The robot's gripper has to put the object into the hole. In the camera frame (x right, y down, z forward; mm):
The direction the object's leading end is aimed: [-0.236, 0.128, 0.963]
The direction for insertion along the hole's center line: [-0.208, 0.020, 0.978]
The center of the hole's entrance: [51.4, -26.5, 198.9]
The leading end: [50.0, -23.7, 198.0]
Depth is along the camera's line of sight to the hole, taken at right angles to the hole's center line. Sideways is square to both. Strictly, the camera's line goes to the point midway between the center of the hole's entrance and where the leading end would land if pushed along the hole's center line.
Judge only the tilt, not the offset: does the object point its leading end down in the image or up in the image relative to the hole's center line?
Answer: Down

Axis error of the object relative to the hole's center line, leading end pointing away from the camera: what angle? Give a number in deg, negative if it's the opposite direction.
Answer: -4

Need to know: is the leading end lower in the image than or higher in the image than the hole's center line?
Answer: Lower

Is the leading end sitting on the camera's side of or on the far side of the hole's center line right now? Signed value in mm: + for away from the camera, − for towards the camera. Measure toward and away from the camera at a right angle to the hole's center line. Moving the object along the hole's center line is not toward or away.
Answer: -2.3
